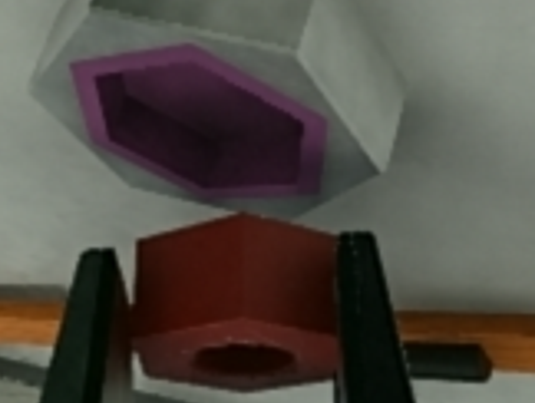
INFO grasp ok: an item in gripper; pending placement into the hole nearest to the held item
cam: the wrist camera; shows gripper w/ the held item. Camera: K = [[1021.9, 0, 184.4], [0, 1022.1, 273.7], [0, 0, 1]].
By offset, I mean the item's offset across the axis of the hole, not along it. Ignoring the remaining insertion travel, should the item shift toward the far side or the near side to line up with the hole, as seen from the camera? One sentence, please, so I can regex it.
It should shift toward the near side.
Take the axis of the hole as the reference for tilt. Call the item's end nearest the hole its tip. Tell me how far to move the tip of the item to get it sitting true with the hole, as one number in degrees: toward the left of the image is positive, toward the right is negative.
-15°
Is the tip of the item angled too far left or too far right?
Too far left
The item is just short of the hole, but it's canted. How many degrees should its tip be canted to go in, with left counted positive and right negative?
-15°
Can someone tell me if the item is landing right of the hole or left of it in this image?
It's landing right of it.
